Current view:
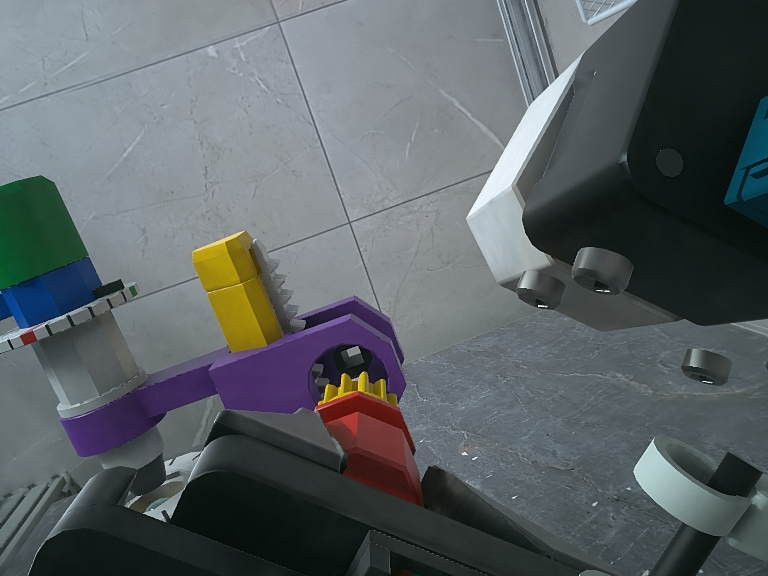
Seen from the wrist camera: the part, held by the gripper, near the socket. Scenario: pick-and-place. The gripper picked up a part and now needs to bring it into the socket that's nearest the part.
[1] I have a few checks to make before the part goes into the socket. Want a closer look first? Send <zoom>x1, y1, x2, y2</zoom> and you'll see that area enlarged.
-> <zoom>290, 310, 410, 430</zoom>
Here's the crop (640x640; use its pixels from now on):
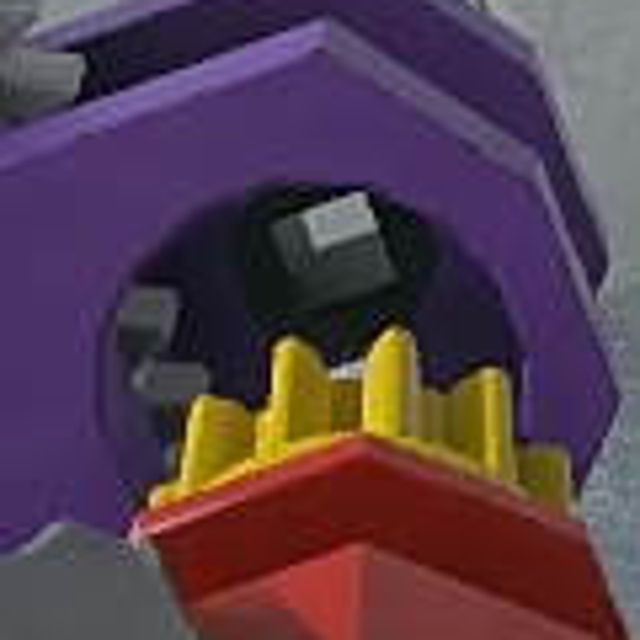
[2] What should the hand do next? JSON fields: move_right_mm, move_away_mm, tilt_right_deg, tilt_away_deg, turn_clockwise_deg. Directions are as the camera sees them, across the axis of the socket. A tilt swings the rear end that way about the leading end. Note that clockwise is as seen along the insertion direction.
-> {"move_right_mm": -3.7, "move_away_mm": -1.5, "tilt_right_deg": -1, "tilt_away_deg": -1, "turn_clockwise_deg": 1}
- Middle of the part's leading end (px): [370, 389]
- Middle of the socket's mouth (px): [333, 253]
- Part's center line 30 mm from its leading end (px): [363, 577]
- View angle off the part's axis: 22°
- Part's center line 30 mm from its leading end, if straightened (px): [352, 571]
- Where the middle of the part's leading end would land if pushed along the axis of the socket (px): [381, 278]
